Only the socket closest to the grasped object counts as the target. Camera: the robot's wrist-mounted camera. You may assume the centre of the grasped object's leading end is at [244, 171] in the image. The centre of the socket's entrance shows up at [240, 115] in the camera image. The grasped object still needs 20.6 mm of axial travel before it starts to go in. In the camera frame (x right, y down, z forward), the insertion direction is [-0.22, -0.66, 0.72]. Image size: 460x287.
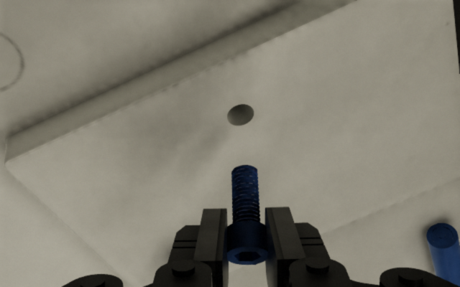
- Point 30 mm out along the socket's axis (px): [264, 179]
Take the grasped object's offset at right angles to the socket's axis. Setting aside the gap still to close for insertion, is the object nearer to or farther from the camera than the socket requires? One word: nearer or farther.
farther
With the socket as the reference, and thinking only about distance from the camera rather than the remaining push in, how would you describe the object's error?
Further from the camera than the target
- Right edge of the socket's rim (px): [253, 110]
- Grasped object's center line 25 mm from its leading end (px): [246, 244]
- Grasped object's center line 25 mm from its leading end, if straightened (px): [265, 233]
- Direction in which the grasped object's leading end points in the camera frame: [-0.01, -0.81, 0.58]
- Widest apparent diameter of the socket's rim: 27 px
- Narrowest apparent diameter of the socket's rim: 20 px
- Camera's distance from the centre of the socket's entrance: 18.3 cm
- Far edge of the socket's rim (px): [243, 124]
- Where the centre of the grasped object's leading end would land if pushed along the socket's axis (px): [230, 128]
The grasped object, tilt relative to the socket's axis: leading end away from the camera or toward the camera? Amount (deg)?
Toward, 9°
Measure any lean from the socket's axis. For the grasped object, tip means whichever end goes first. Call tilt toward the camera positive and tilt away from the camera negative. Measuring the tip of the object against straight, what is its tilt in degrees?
+9°
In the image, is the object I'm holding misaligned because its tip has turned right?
Yes
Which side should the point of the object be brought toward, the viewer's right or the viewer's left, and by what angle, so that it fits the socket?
The viewer's left, 14°
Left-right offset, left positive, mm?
4.8 mm
